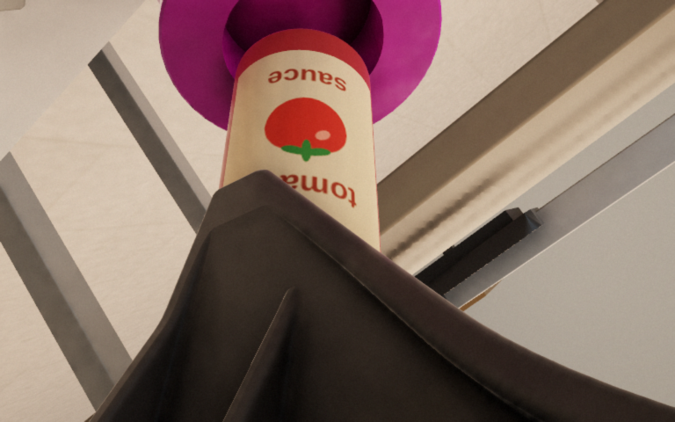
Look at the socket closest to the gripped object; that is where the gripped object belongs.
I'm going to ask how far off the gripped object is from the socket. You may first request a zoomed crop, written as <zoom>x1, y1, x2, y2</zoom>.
<zoom>130, 0, 420, 290</zoom>
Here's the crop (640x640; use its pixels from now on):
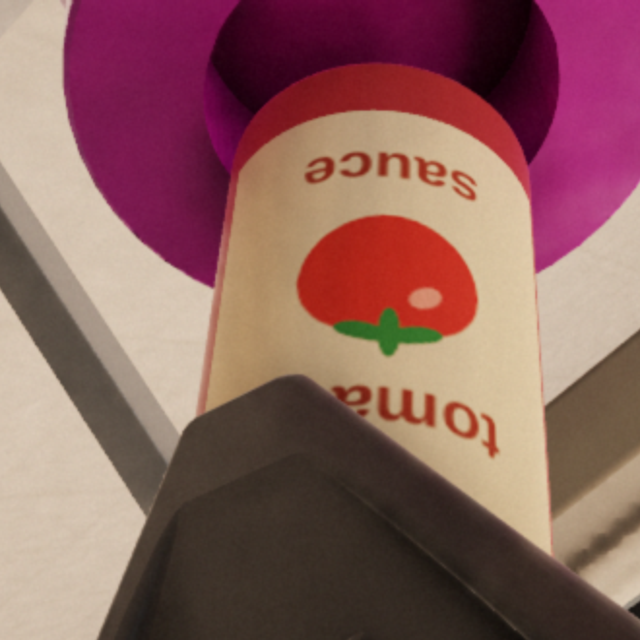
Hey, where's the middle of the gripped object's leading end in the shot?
(381, 181)
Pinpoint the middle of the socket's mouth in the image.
(384, 101)
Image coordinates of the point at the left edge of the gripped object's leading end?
(237, 194)
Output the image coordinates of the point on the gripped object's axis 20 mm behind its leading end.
(376, 315)
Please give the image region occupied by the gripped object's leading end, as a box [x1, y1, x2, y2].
[234, 55, 528, 288]
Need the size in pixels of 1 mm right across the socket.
9.8
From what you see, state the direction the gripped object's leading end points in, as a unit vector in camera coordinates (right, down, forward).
[-0.01, -0.77, 0.63]
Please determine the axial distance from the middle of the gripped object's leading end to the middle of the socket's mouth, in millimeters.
2.3
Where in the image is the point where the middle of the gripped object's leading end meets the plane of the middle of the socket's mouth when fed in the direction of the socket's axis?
(379, 167)
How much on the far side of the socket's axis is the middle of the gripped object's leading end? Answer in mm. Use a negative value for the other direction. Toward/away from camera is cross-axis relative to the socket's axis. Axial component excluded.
+8.2
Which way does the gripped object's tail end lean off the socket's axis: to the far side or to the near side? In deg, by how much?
1 degree to the near side
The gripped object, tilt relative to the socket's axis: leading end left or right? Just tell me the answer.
right
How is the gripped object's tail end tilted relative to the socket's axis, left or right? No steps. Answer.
left
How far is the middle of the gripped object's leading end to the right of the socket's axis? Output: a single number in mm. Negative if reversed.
-1.7
